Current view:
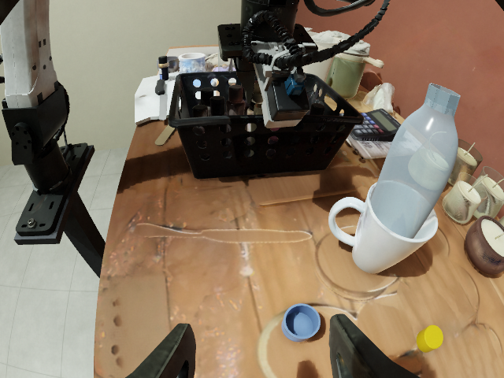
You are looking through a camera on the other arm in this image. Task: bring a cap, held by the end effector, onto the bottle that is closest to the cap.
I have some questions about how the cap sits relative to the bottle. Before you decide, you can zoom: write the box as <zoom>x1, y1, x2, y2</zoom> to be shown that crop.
<zoom>200, 50, 300, 150</zoom>
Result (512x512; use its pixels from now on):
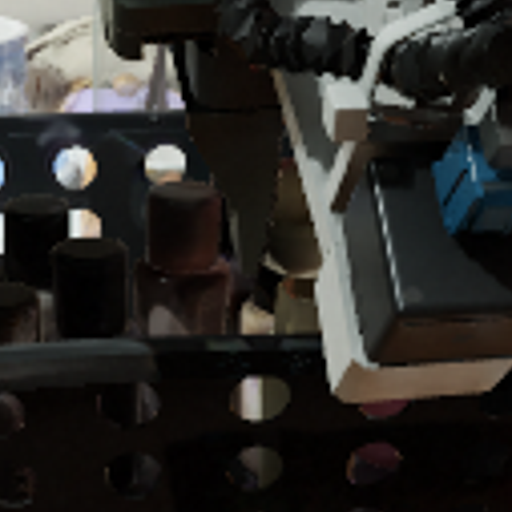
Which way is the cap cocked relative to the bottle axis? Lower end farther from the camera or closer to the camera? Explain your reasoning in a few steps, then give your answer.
If it were straight, the cap would be seen about 68° from end-on
It's seen about 43° from end-on
Its top leans 68 - 43 = 25° closer to the camera, so its lower end points farther from the camera
=> farther
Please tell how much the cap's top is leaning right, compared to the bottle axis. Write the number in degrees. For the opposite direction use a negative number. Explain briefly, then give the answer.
Lower end at (303, 242)
10 mm back along its center line: (306, 216)
If it were straight, that would be at (306, 207)
The difference has a component of 1.1 px right
At about 3.86 px/mm, that's 1.1 / 3.86 = 0.3 mm
Its top leans asin(0.3 / 10) = 2° that way, so its lower end points left
=> 2
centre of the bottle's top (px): (319, 287)
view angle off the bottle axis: 66°
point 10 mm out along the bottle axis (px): (323, 253)
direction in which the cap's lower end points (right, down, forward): [-0.07, 0.38, 0.92]
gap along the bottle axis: 12.6 mm
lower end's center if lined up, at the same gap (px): (324, 244)
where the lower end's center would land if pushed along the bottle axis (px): (299, 284)
